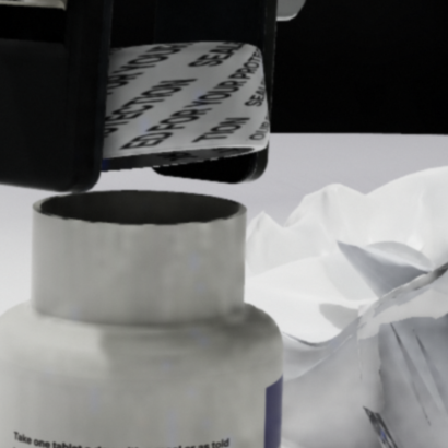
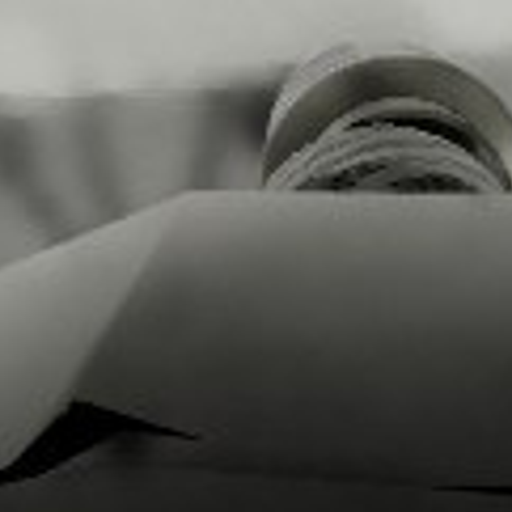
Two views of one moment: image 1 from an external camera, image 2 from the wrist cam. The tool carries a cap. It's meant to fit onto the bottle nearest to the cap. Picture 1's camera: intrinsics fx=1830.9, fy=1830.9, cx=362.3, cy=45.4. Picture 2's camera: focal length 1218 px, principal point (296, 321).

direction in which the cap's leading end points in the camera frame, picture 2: [0.05, -0.49, 0.87]
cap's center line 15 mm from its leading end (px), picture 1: (138, 67)
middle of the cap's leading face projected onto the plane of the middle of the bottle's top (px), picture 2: (377, 239)
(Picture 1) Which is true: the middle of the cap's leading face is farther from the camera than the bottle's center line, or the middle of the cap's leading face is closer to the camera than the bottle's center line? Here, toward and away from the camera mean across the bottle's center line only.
farther
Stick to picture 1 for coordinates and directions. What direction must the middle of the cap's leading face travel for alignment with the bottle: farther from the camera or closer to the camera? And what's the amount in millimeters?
closer, 5.2 mm
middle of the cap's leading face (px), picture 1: (147, 160)
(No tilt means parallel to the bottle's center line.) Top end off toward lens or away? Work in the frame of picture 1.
away
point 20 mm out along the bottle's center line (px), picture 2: (419, 248)
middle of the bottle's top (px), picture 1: (140, 206)
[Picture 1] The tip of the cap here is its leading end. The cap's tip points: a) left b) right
b
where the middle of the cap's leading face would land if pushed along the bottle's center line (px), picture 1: (146, 201)
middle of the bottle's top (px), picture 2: (407, 220)
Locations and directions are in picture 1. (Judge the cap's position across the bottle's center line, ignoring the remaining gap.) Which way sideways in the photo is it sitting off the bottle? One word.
right
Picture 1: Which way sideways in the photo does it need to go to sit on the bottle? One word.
left
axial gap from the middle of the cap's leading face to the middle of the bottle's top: 6.6 mm
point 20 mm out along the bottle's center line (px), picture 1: (143, 80)
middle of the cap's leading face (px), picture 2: (380, 249)
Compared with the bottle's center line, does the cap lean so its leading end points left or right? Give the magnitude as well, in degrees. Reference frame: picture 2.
right, 3°
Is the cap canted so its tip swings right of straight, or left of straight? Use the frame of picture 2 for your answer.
Right
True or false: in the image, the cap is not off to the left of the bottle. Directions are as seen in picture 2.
False
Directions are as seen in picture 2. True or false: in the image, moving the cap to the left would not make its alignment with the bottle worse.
False
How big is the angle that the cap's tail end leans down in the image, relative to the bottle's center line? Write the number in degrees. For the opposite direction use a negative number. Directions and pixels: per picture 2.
13
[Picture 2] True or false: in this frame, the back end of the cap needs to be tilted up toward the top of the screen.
True
